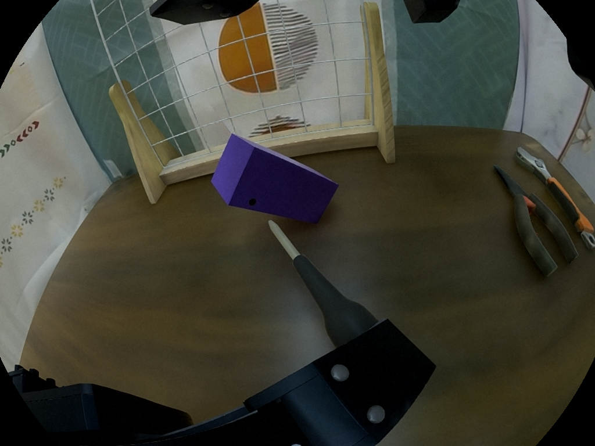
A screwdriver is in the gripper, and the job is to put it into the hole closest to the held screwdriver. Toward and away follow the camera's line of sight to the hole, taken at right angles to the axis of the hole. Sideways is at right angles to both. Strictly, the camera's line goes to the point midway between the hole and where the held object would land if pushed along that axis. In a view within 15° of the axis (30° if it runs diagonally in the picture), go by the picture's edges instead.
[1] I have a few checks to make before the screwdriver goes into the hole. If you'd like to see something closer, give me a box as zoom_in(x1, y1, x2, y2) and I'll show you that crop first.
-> zoom_in(220, 180, 320, 280)
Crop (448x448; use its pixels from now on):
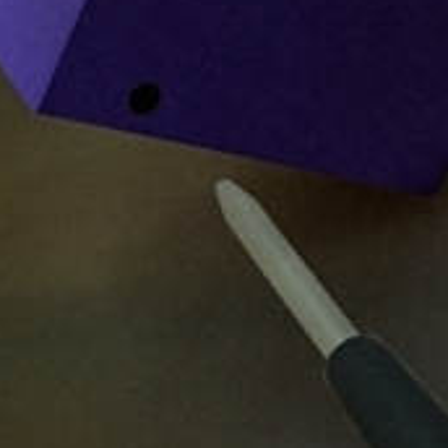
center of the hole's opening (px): [144, 99]
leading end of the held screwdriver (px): [223, 186]
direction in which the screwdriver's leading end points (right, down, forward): [-0.50, -0.56, 0.66]
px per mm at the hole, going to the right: 6.3
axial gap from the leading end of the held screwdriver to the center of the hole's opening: 28 mm
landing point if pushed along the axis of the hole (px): [136, 92]
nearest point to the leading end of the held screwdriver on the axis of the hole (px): [232, 193]
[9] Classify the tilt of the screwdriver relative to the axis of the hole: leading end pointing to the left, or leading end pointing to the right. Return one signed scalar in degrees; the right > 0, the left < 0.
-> 4
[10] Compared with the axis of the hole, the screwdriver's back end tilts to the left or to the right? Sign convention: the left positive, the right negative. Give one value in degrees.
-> 4
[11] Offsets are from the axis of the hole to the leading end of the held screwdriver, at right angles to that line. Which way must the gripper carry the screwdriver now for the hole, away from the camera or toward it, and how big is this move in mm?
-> Away from the camera, 2 mm.
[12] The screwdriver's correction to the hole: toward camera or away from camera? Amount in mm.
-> Away from camera, 2 mm.
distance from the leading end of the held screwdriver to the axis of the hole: 2 mm
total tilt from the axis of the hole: 5°
